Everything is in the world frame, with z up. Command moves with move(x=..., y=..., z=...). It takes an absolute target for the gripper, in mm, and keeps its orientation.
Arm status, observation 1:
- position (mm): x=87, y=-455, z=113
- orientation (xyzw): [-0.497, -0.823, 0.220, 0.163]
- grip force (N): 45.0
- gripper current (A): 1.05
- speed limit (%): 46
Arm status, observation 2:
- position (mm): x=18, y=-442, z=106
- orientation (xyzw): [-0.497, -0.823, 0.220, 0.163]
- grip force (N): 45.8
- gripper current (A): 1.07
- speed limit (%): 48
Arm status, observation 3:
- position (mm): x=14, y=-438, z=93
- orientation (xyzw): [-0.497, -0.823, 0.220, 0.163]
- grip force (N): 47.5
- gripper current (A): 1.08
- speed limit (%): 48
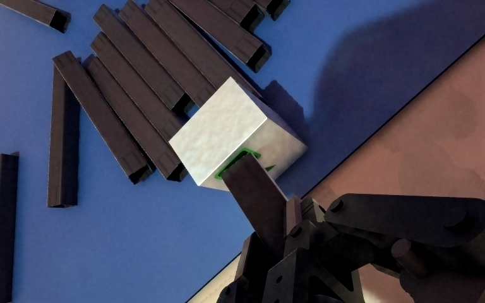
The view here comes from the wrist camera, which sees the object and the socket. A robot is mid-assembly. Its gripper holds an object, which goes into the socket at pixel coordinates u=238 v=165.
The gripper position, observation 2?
x=18, y=-442, z=106
